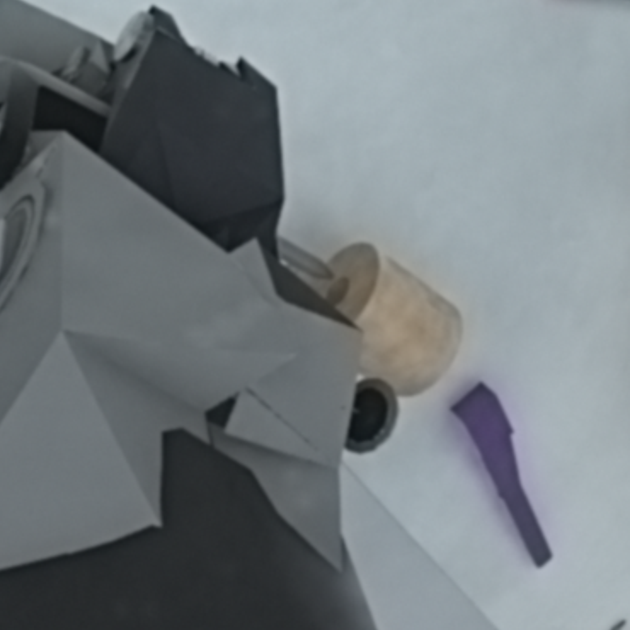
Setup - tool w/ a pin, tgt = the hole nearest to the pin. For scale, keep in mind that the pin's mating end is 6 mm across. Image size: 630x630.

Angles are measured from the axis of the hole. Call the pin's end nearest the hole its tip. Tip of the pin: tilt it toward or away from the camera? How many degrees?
Toward, 7°
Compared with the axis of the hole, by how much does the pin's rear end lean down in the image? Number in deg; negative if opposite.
+3
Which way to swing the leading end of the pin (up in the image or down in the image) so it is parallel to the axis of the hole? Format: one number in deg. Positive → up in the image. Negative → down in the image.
-3
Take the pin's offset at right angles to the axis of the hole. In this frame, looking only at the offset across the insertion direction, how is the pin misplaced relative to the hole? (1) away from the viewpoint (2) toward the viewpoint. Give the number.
1
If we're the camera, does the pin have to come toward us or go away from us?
toward us
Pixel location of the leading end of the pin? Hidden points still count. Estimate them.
(332, 277)
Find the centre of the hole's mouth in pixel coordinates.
(337, 292)
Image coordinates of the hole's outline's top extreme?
(347, 277)
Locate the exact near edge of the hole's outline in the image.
(344, 297)
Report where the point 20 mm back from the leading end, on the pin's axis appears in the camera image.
(286, 250)
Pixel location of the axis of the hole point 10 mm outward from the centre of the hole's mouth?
(314, 276)
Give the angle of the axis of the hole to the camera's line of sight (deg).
58 degrees
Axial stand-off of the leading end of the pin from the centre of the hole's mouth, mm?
3.3 mm
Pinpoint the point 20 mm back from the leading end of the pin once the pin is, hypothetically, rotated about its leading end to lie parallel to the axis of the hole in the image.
(285, 245)
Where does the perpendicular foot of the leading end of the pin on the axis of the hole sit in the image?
(329, 287)
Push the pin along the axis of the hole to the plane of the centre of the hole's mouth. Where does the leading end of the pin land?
(339, 282)
